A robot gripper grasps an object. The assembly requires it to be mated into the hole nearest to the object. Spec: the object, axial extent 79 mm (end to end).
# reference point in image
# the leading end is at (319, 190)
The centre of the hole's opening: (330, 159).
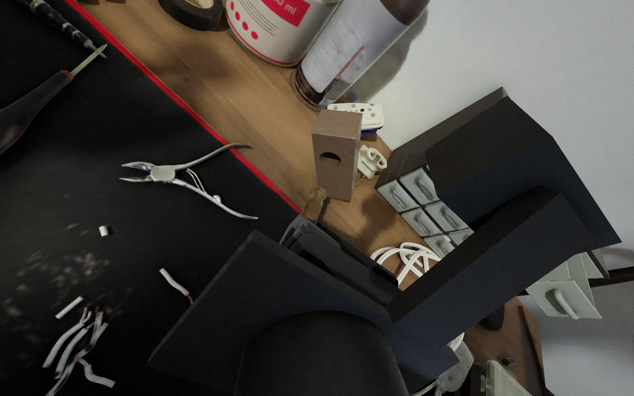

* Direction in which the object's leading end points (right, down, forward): [0.27, -0.80, 0.54]
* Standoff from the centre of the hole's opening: 34.0 mm
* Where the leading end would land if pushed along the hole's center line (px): (329, 161)
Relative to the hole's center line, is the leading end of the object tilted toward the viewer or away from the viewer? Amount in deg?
Away, 1 degree
